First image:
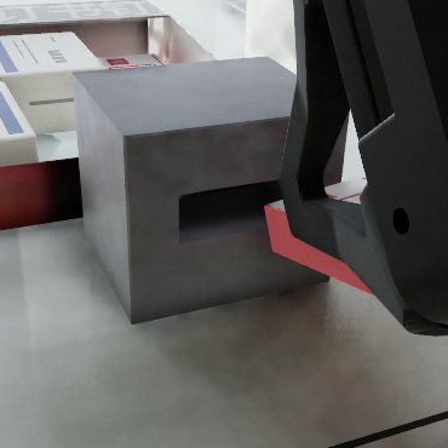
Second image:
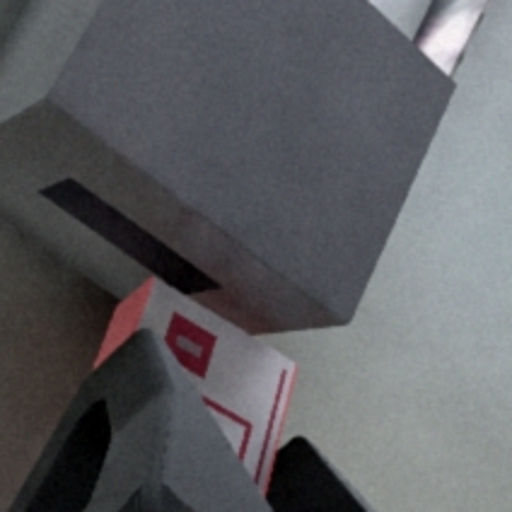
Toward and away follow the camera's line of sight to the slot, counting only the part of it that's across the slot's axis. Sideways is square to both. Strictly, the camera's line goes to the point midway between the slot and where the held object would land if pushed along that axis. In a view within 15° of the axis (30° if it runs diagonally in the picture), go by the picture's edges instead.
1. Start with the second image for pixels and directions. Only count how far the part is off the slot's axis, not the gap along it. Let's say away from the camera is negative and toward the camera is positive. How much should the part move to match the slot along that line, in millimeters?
+9.7 mm
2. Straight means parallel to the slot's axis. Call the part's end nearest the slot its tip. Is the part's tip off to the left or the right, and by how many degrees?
The left, 6°
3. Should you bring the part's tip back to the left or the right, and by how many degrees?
The right, 6°
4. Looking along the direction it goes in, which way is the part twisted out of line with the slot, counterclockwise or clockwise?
It's twisted 7° counterclockwise out of line.
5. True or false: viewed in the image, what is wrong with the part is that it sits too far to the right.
True
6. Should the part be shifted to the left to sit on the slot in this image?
Yes
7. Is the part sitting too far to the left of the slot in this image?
No
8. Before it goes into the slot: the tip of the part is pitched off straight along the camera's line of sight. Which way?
Away from the lens
